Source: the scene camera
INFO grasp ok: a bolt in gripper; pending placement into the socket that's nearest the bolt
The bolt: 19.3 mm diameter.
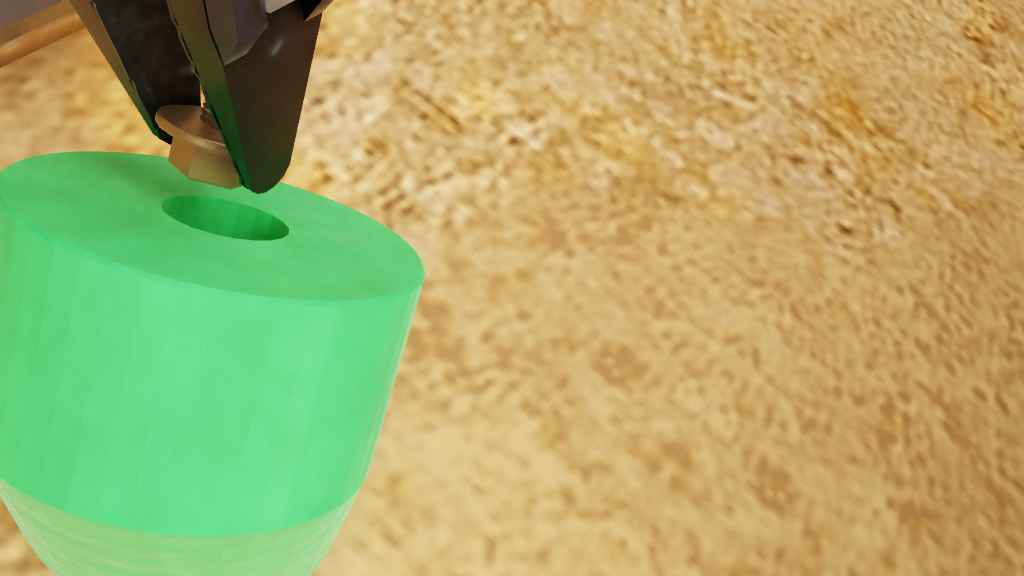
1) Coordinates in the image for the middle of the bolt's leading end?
[210, 174]

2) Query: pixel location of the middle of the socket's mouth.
[226, 217]

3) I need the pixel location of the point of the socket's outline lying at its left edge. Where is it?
[160, 203]

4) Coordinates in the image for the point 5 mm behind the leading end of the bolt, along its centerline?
[218, 144]

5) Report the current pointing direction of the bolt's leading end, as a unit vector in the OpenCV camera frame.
[-0.33, 0.89, 0.32]

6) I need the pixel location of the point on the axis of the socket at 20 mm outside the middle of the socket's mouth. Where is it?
[252, 100]

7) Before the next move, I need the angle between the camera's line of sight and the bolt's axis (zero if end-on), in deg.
72.5

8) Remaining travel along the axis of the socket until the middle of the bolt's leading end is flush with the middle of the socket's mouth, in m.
0.008 m

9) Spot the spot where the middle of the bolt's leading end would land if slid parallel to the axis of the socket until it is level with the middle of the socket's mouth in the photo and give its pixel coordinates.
[201, 220]

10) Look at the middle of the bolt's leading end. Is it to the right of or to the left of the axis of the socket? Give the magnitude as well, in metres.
0.004 m left

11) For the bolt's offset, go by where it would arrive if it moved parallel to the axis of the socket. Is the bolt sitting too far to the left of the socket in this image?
Yes

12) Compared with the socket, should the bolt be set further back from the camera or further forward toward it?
Further back

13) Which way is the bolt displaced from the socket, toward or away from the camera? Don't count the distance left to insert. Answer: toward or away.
toward

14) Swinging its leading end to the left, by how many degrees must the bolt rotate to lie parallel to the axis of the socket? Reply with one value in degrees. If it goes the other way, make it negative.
-1.9

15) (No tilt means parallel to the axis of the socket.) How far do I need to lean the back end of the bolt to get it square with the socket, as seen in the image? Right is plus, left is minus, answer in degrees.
-1.9°

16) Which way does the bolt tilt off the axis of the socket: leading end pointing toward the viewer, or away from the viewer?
away
